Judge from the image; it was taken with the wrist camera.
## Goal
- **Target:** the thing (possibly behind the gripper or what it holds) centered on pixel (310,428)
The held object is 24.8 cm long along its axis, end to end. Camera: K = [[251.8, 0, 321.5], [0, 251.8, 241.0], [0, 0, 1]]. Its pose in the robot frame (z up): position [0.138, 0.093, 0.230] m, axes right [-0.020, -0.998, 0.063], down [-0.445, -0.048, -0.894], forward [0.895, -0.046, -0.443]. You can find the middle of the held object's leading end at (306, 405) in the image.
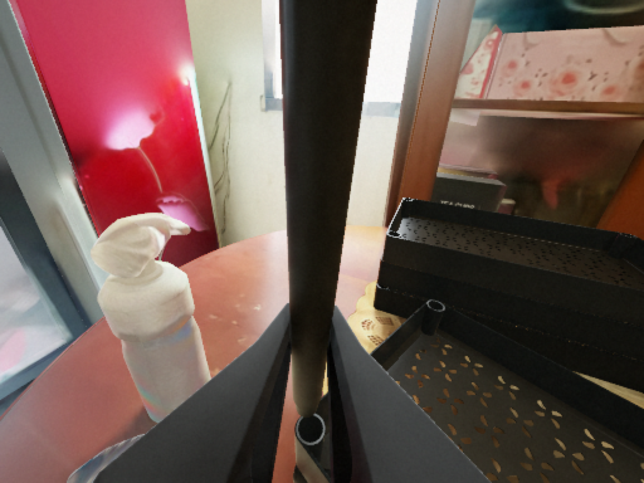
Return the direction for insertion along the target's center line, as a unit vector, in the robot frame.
[0.00, 0.00, -1.00]

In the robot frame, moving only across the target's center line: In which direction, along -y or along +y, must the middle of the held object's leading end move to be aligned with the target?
-y

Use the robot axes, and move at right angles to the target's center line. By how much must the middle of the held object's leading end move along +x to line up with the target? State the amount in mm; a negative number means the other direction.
-9.5

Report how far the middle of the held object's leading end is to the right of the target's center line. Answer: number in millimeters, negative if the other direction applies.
-3.3

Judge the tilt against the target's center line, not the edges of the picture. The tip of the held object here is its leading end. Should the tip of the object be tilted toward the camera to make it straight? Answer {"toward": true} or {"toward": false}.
{"toward": true}

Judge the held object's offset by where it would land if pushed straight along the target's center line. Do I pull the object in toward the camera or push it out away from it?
Pull it in toward the camera, 9.4 mm.

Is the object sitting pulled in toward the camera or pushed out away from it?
Pushed out away from the camera, 9.4 mm.

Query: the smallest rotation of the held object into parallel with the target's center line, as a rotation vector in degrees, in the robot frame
[0, 12, 0]

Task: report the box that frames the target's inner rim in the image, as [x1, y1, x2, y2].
[298, 415, 322, 441]

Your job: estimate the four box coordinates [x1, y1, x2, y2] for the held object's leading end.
[295, 393, 317, 417]

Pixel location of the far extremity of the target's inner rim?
(311, 415)

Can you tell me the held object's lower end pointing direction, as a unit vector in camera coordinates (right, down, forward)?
[-0.06, 0.78, 0.62]

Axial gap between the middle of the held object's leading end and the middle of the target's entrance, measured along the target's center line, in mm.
6.3 mm

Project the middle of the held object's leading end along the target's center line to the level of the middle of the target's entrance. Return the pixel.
(306, 411)

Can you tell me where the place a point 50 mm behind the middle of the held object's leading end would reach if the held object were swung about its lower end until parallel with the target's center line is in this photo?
(310, 347)
